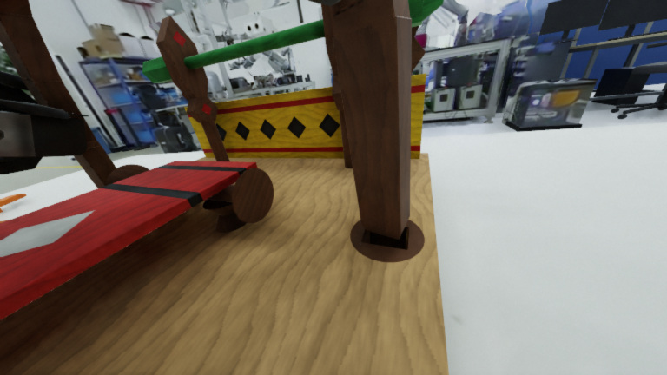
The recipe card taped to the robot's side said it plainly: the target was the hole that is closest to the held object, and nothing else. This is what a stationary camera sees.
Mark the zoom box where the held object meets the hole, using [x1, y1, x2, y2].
[230, 80, 470, 320]
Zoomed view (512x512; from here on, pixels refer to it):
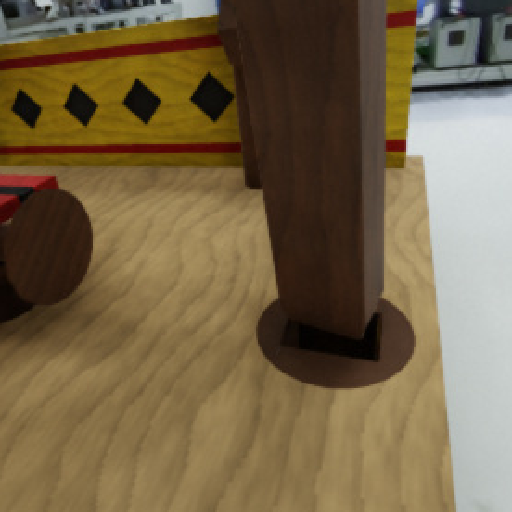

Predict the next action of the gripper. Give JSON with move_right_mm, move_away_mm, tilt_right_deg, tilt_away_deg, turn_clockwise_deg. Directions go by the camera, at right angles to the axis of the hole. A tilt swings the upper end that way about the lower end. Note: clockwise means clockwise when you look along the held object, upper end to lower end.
{"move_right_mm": -0.1, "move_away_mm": 0.0, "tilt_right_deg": 3, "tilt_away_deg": 5, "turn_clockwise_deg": -12}
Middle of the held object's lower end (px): (332, 314)
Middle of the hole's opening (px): (332, 328)
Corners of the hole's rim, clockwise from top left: (296, 303), (379, 314), (375, 359), (282, 343)
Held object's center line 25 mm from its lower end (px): (323, 192)
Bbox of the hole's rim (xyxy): [282, 303, 379, 359]
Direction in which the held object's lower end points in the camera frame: [0.19, 0.84, 0.51]
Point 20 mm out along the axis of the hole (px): (331, 234)
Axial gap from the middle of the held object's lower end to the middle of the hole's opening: 3 mm
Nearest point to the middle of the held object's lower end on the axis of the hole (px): (332, 314)
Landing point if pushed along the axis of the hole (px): (332, 329)
